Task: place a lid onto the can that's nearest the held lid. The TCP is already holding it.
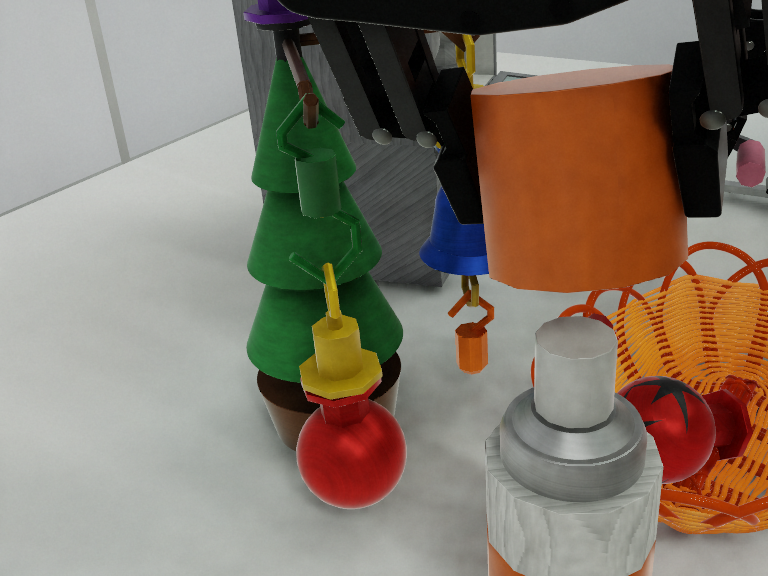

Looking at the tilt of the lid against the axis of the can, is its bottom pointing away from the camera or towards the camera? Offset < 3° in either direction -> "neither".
Towards
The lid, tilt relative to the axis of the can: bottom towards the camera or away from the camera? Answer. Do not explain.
Towards
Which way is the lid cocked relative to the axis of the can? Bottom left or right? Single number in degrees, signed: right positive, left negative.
6
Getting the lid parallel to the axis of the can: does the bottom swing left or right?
Left
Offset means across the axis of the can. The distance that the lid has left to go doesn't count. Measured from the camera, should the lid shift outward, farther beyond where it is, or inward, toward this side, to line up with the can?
Inward
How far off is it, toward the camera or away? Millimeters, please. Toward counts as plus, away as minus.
-3.3 mm
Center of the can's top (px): [576, 336]
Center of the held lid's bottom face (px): [584, 262]
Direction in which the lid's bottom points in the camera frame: [0.13, 0.95, 0.28]
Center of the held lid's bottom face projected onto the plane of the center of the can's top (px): [581, 328]
